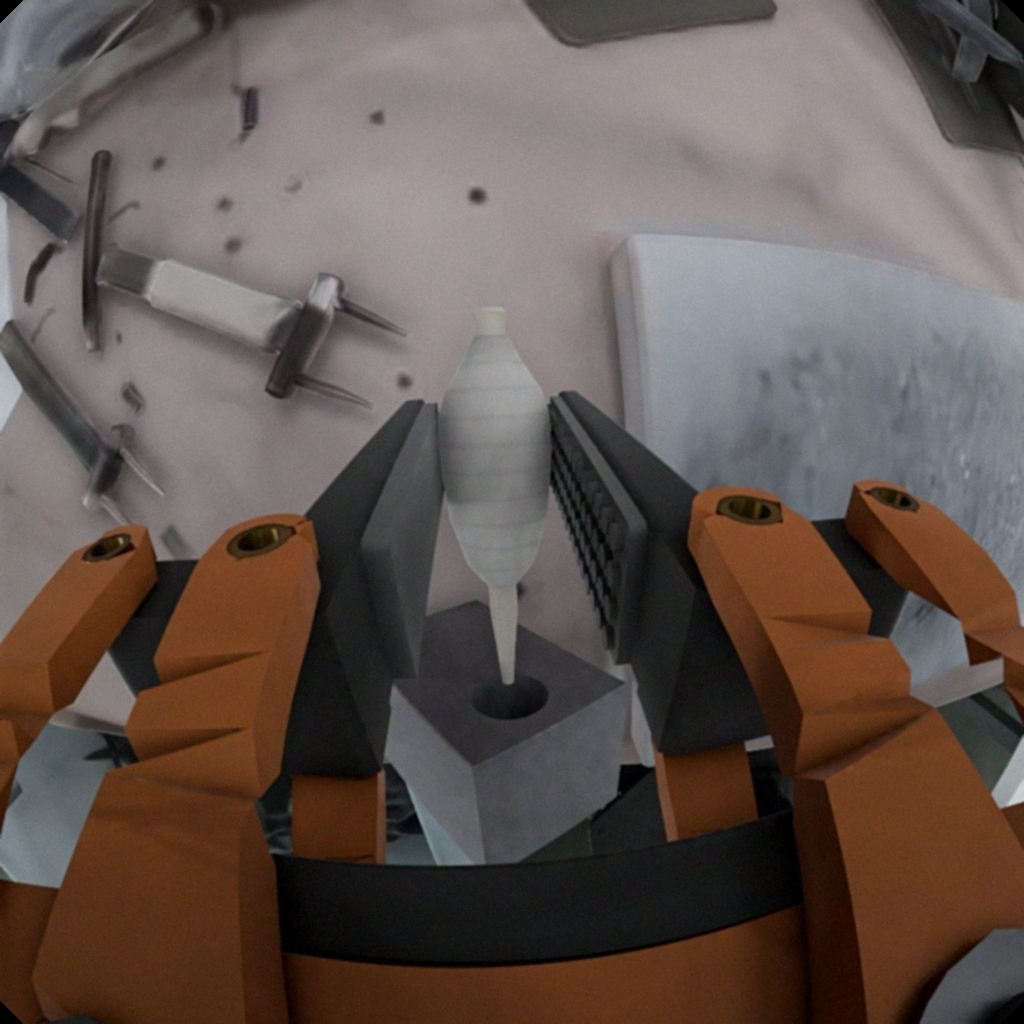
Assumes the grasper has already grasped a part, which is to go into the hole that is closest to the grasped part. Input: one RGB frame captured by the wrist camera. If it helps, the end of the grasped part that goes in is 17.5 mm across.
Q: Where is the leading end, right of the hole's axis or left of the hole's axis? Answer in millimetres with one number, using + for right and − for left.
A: -0.1
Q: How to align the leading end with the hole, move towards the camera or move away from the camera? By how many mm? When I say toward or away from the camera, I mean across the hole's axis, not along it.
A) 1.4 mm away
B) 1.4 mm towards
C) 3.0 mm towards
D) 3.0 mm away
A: C
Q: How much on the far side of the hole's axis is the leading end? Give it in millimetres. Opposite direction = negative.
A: 3.0
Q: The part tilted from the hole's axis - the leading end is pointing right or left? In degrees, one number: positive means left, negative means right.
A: 0
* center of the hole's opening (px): (509, 695)
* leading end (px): (508, 681)
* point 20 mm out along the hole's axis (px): (505, 628)
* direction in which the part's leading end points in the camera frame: [0.04, 0.97, 0.25]
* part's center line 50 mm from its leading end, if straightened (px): (497, 491)
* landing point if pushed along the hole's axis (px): (508, 689)
